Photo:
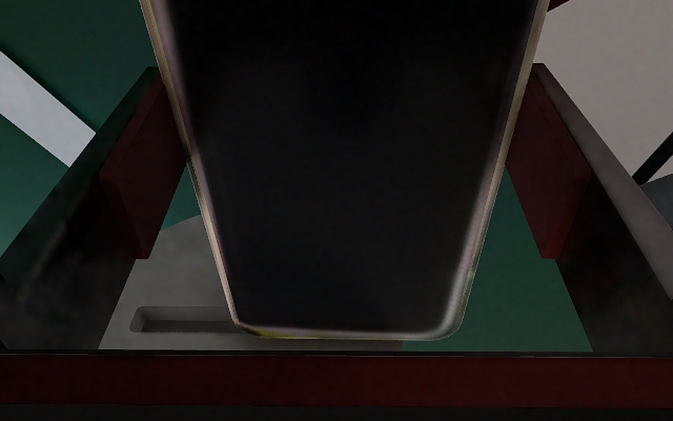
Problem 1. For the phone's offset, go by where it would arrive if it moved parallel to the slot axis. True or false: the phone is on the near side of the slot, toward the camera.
True

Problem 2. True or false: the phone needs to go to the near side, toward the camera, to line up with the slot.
False

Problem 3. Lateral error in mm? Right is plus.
43.2 mm

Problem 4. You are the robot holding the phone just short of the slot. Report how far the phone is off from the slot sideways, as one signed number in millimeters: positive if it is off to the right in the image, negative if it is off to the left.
+43.2 mm

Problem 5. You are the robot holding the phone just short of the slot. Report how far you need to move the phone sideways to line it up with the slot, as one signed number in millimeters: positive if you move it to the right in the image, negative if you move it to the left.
-43.2 mm
